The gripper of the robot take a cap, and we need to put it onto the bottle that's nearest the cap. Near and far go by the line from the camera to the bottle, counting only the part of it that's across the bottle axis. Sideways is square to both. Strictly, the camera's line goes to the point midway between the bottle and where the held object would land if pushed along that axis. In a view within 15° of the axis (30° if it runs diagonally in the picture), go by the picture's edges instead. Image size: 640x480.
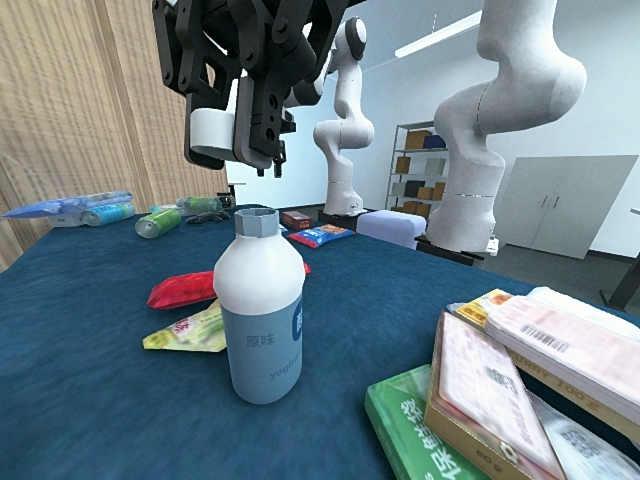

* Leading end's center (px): (227, 155)
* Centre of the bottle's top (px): (257, 211)
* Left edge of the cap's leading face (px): (191, 149)
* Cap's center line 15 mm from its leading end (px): (228, 128)
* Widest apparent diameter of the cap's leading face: 70 px
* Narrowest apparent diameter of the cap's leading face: 12 px
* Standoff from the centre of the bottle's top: 35.5 mm
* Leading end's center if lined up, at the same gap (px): (253, 157)
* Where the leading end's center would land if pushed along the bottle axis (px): (234, 215)

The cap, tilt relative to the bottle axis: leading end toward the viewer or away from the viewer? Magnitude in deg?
Toward, 8°

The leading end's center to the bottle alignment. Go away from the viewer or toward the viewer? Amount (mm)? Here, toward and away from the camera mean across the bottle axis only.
Hard to tell from this view: probably between 4.0 mm toward and 11.0 mm away. A closer look or another angle would help.

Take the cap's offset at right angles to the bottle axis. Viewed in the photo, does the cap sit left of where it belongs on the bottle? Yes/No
Yes

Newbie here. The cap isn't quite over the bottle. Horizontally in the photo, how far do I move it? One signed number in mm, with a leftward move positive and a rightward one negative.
-14.7 mm

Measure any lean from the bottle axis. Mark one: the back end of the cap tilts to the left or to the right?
right

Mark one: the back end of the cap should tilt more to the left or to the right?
left
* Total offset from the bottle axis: 16.6 mm
